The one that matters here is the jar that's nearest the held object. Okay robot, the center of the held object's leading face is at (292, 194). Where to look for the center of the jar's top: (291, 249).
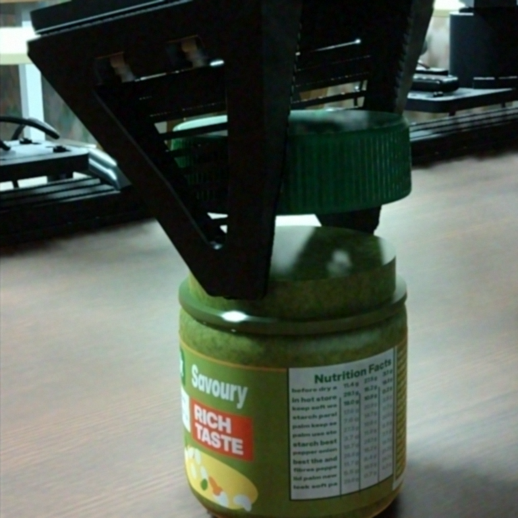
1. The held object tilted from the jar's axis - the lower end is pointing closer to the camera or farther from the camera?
closer

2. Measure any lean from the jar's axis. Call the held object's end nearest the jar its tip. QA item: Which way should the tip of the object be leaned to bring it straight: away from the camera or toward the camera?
The tip should be leaned 2° away from the camera.

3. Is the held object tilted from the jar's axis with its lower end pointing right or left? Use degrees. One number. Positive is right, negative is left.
1

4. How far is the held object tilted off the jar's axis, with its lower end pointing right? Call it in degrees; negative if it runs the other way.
1
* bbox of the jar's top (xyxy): [188, 225, 395, 278]
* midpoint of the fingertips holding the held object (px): (298, 266)
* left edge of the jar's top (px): (187, 251)
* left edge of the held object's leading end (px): (175, 199)
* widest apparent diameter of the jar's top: 208 px
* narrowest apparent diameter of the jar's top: 53 px
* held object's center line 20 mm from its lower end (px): (289, 122)
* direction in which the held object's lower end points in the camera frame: [0.05, 0.97, 0.22]
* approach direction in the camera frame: [0.02, 0.96, 0.26]
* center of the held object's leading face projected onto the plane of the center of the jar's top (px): (293, 249)
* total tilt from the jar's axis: 3 deg
